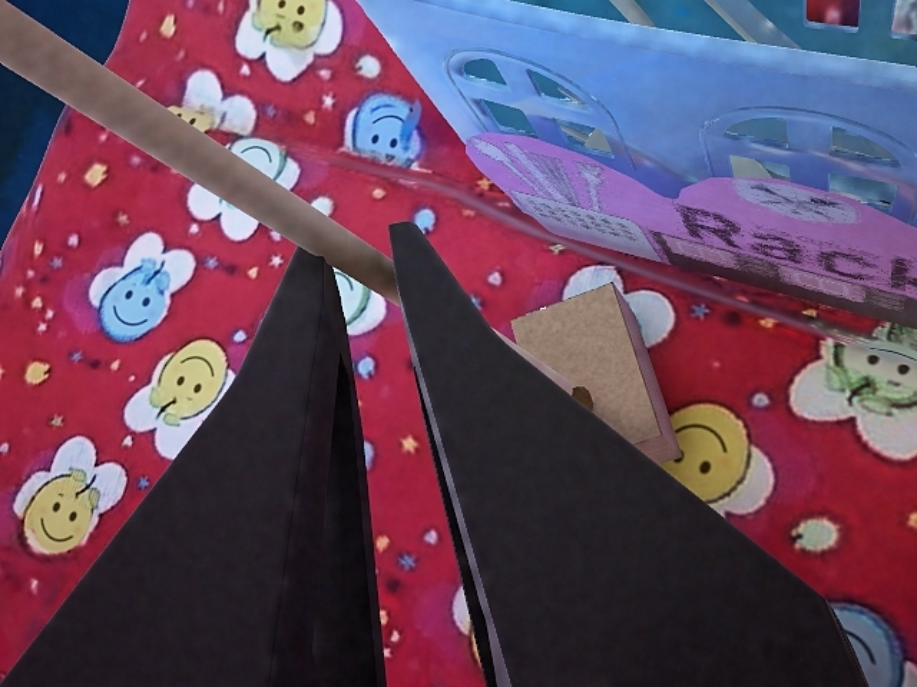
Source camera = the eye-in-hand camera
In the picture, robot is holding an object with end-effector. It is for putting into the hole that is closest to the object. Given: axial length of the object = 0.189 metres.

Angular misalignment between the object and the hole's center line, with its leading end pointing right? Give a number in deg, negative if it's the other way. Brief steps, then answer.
Leading end at (562, 390)
50 mm back along its center line: (488, 342)
If it were straight, that would be at (482, 321)
The difference has a component of 5.5 px right
At about 5.49 px/mm, that's 5.5 / 5.49 = 1.0 mm
Its tail end leans asin(1.0 / 50) = 1° that way, so its leading end points left
Final answer: -1
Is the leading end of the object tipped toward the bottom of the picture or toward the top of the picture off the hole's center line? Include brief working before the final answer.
Leading end at (562, 390)
50 mm back along its center line: (488, 342)
If it were straight, that would be at (482, 321)
The difference has a component of 22.1 px toward the bottom of the picture
At about 5.51 px/mm, that's 22.1 / 5.51 = 4.0 mm
Its tail end leans asin(4.0 / 50) = 5° that way, so its leading end points toward the top of the picture
Final answer: up
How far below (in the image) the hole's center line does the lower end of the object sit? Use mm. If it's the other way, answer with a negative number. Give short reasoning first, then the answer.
Leading end at (562, 390), hole at (576, 403)
Gap along the axis ≈ 24.0 mm
Pushed straight in, it lands at (589, 414)
Its miss has a component of 11.7 px toward the bottom of the picture
Scale that way ≈ 4.02 px/mm
Offset = 11.7 / 4.02 = 2.9 mm
Final answer: 2.9
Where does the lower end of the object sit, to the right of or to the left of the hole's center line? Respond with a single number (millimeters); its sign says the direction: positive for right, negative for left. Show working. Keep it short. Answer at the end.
Leading end at (562, 390), hole at (576, 403)
Gap along the axis ≈ 24.0 mm
Pushed straight in, it lands at (589, 414)
Its miss has a component of 13.1 px right
Scale that way ≈ 4.04 px/mm
Offset = 13.1 / 4.04 = 3.2 mm
Final answer: 3.2
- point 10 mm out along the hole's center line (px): (564, 393)
